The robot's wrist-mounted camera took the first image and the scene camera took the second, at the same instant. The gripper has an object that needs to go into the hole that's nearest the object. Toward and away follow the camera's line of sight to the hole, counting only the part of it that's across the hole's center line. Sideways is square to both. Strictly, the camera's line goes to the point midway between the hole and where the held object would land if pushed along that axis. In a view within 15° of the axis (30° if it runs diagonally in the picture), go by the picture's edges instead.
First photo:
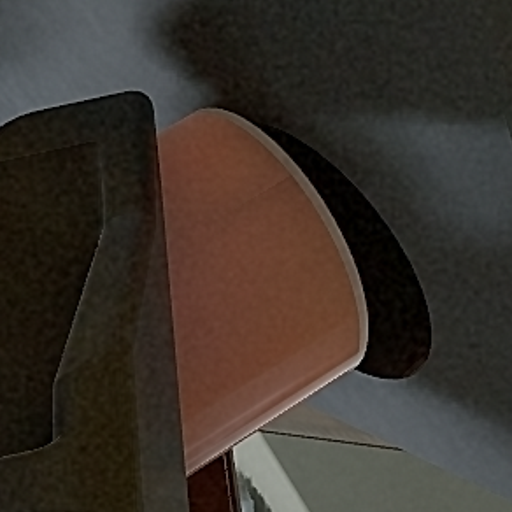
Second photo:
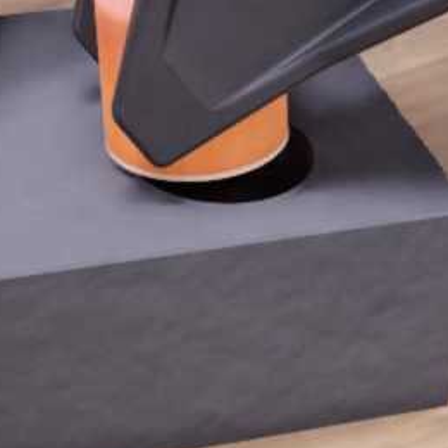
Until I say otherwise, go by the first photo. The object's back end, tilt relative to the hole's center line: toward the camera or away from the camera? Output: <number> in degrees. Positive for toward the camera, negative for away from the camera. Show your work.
If it were straight, the object would be seen about 64° from end-on
It's seen about 65° from end-on
Its back end leans 65 - 64 = 1° away from the camera, so its leading end points toward the camera
Answer: -1

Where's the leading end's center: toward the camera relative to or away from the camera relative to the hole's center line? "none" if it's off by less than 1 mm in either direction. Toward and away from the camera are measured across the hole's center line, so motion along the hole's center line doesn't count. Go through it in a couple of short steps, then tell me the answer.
The first photo: leading end at (271, 242), hole at (313, 252)
The second photo: leading end at (197, 137), hole at (219, 151)
Let g be the gap along the axis, d the offset away from the first photo's camera, and s the offset downward in the first photo
s ≈ -3.2 mm
In the first photo it looks 2.4 mm out along the axis: 0.9 g + 0.44 d = 2.4
In the second photo it looks 1.8 mm out along the axis: 0.85 g - 0.45 d - 0.28 s = 1.8
Solving: g = 1.9 mm, d = 1.6 mm
Answer: away

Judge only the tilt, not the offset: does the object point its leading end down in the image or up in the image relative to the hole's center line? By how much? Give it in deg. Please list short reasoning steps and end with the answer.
Leading end at (271, 242)
10 mm back along its center line: (183, 295)
If it were straight, that would be at (191, 306)
The difference has a component of 13.7 px up in the image
At about 11.33 px/mm, that's 13.7 / 11.33 = 1.2 mm
Its back end leans asin(1.2 / 10) = 7° that way, so its leading end points down in the image
Answer: 7 deg down
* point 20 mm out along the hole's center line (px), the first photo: (152, 386)
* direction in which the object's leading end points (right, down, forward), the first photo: [0.76, -0.45, 0.47]
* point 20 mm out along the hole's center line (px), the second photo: (227, 33)
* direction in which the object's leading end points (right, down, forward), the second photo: [0.03, 0.85, 0.52]
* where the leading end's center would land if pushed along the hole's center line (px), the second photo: (196, 148)
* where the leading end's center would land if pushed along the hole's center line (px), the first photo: (285, 230)
